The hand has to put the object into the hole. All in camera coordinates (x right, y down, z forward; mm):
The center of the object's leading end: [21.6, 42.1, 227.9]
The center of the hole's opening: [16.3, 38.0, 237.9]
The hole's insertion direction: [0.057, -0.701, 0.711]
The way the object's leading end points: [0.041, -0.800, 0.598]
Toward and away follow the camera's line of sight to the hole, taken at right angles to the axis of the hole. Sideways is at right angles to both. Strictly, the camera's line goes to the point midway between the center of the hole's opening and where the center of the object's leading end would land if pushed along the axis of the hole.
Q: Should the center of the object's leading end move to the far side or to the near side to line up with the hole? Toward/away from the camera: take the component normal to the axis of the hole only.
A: Far side
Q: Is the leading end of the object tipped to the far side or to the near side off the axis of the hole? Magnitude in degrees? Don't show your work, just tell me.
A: Near side, 9°
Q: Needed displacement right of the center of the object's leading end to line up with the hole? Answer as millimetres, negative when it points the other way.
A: -6.1
